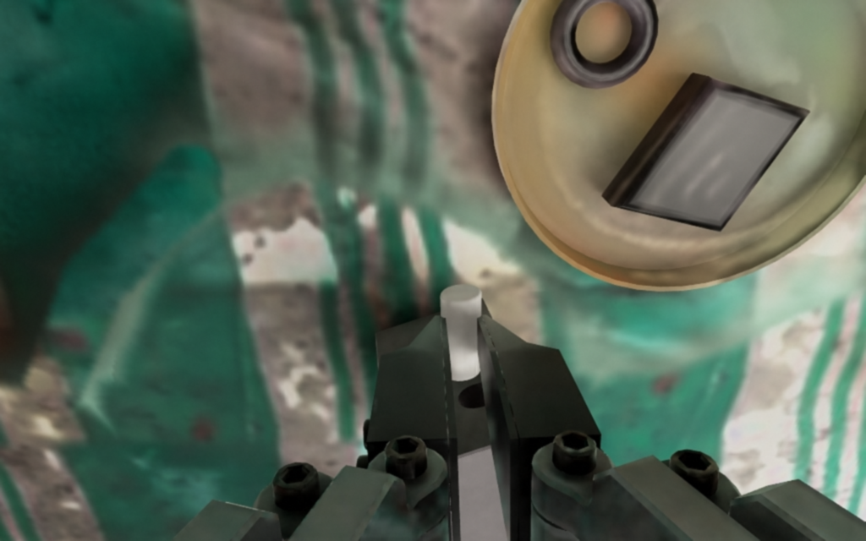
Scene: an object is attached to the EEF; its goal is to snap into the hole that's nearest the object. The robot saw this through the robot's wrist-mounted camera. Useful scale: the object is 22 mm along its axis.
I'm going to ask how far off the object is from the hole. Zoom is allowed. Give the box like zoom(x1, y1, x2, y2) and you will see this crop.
zoom(370, 240, 590, 460)
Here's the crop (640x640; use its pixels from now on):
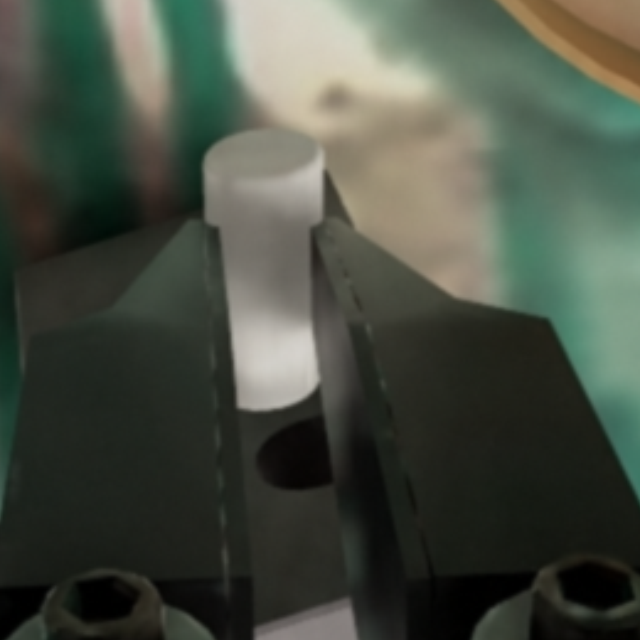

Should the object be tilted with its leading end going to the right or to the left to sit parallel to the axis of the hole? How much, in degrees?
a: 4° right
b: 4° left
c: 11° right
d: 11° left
c

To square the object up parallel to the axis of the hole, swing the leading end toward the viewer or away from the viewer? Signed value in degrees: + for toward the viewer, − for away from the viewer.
2

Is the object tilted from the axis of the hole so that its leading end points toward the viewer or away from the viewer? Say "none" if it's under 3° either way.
none

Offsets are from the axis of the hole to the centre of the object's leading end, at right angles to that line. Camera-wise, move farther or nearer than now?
Farther

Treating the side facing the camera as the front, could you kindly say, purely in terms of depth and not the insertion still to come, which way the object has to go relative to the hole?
Toward the back

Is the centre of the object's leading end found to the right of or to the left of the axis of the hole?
Left

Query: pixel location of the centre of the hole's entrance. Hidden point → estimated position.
(318, 449)

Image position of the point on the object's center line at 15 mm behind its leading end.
(254, 230)

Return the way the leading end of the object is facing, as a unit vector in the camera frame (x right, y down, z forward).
[0.08, 0.89, 0.44]

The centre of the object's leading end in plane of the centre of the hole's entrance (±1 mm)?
No

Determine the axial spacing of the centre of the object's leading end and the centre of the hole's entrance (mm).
10

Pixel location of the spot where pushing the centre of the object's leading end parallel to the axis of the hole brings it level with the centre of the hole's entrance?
(295, 474)
